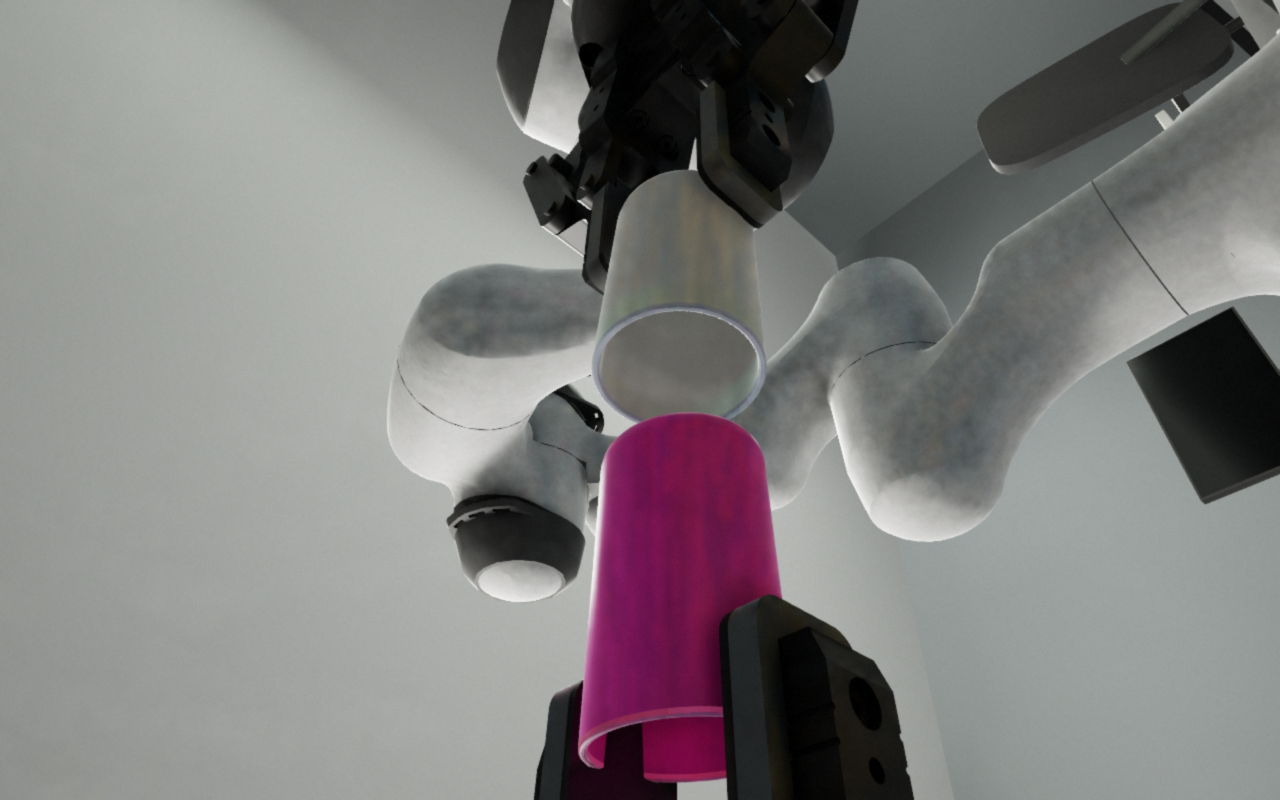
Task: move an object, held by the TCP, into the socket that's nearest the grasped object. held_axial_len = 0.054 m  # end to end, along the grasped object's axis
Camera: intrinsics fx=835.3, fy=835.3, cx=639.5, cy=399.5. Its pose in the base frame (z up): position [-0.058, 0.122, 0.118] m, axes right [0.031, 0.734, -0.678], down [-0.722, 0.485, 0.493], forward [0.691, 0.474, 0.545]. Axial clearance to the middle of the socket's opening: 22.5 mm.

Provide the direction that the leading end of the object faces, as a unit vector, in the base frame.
[1.00, -0.10, -0.02]
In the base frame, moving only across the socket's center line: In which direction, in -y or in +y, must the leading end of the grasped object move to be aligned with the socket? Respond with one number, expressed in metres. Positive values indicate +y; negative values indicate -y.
+0.001
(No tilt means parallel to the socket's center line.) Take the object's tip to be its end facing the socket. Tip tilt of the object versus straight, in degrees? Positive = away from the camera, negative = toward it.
-5°
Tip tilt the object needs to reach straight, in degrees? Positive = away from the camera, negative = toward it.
+5°
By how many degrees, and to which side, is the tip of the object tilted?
3° to the left
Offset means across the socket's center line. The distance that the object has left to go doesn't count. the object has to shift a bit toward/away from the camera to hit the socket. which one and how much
away, 2 mm
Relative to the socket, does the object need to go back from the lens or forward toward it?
Back from the lens, 2 mm.
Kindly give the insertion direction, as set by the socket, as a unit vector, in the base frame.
[1.00, 0.00, 0.01]
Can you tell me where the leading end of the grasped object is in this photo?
(681, 451)
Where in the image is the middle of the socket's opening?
(678, 373)
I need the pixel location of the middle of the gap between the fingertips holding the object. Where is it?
(695, 704)
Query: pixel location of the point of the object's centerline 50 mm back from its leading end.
(702, 727)
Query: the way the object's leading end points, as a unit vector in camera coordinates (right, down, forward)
[-0.03, -0.77, 0.63]
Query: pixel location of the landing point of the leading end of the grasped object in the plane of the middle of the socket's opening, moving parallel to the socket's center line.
(680, 368)
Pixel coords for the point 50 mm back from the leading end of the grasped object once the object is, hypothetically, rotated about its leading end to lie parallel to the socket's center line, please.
(685, 716)
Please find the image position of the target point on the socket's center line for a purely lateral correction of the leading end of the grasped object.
(679, 457)
